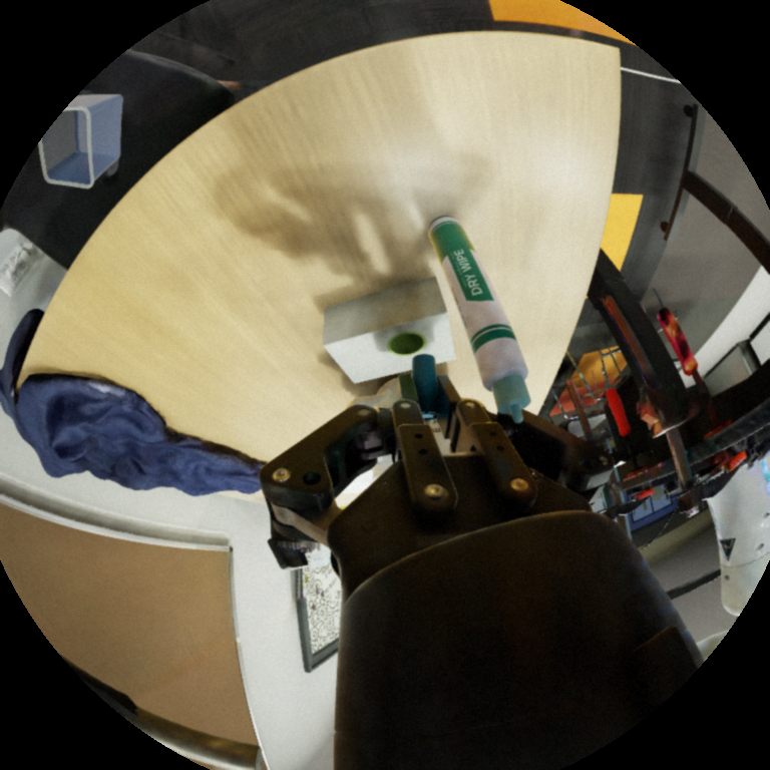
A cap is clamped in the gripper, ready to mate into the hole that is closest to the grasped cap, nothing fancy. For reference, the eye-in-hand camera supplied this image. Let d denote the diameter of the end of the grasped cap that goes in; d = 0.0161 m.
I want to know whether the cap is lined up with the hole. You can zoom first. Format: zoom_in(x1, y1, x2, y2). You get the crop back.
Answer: zoom_in(340, 310, 470, 440)
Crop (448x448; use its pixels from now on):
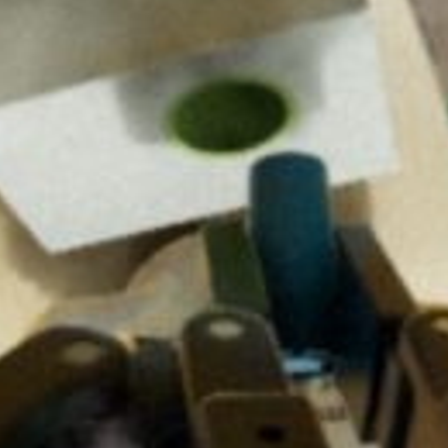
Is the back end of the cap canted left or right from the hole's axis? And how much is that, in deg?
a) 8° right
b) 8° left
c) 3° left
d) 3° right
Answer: b
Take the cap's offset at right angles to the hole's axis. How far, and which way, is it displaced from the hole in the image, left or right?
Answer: 8.4 mm right
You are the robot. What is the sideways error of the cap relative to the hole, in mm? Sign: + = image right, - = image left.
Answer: +8.4 mm
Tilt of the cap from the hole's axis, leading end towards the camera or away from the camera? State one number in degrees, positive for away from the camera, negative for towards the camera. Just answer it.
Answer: -7
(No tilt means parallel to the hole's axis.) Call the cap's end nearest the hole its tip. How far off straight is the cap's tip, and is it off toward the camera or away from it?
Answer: 7°, toward the camera
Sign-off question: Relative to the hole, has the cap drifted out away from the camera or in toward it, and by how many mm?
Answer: Out away from the camera, 2.1 mm
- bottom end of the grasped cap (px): (288, 168)
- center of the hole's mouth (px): (230, 119)
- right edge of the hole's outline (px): (288, 108)
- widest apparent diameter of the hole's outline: 117 px
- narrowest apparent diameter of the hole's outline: 70 px
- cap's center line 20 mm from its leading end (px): (291, 277)
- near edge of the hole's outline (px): (222, 83)
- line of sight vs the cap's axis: 64°
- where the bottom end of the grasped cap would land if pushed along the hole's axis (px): (277, 117)
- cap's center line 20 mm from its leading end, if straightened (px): (307, 269)
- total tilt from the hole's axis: 11°
